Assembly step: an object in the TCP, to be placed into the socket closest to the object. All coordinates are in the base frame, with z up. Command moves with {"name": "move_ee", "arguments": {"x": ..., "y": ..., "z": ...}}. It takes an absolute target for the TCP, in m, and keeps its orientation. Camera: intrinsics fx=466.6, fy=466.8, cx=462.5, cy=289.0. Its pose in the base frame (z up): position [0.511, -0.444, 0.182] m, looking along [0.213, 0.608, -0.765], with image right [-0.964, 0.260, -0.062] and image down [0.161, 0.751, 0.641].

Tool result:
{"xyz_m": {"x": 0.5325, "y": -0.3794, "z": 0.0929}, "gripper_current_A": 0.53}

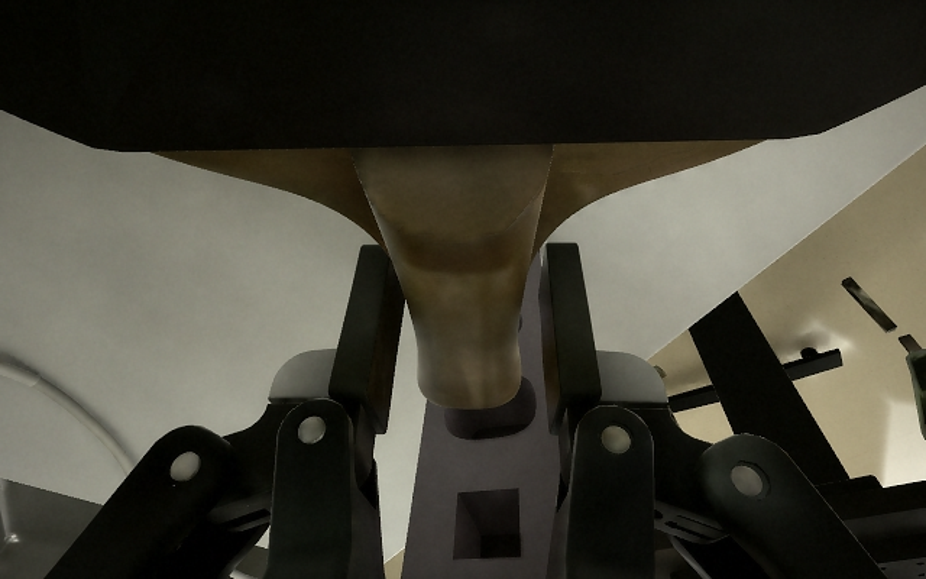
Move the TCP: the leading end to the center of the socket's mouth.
{"name": "move_ee", "arguments": {"x": 0.5328, "y": -0.3495, "z": 0.0848}}
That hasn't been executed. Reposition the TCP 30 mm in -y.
{"name": "move_ee", "arguments": {"x": 0.5325, "y": -0.4094, "z": 0.0929}}
